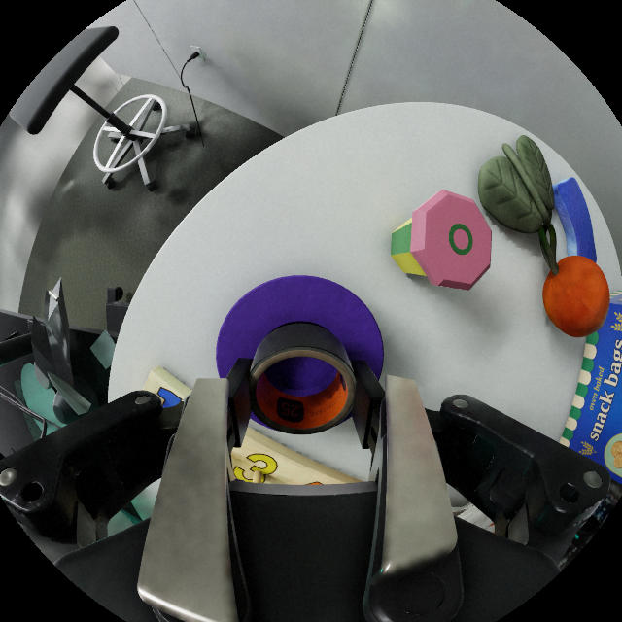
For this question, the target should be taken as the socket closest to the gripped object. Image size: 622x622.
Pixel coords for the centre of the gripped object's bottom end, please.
(300, 366)
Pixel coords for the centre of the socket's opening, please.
(300, 363)
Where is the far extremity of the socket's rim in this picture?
(302, 402)
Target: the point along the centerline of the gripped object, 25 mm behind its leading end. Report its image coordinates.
(300, 395)
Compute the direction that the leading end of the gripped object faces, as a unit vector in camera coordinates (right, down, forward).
[-0.04, -0.29, 0.96]
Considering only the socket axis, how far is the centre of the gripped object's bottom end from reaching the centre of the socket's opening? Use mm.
9.9 mm
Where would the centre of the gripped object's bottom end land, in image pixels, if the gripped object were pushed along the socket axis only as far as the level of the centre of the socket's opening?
(300, 359)
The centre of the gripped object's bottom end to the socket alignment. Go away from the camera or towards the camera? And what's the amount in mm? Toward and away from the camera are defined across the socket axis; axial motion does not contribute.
away, 2.4 mm
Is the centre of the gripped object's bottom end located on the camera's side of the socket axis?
yes
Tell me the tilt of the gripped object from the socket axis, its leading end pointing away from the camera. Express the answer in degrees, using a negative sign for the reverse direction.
-8
